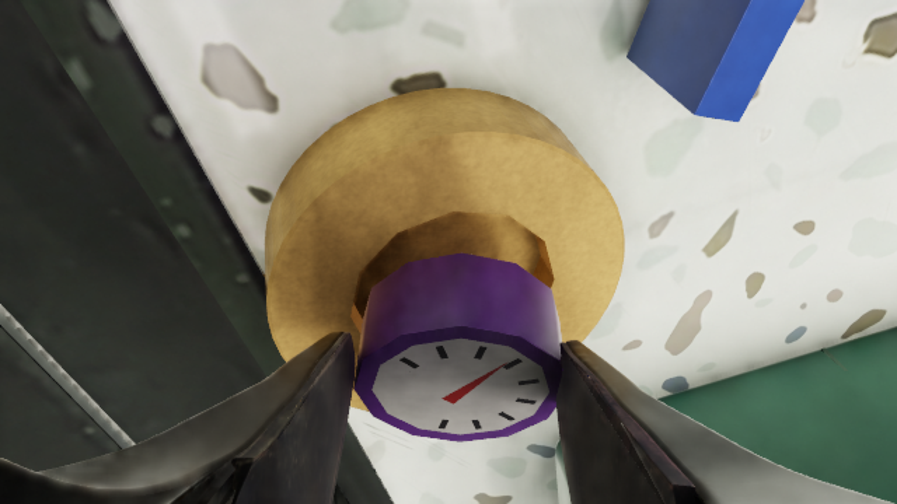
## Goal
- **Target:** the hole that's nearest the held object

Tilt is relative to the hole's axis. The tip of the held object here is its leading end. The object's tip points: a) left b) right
b
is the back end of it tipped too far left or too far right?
left
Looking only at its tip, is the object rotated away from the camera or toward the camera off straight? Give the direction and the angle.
Toward the camera, 4°
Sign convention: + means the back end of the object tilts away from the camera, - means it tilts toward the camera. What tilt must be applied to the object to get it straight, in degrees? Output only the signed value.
-4
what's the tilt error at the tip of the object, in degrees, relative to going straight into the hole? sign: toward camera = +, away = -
+4°
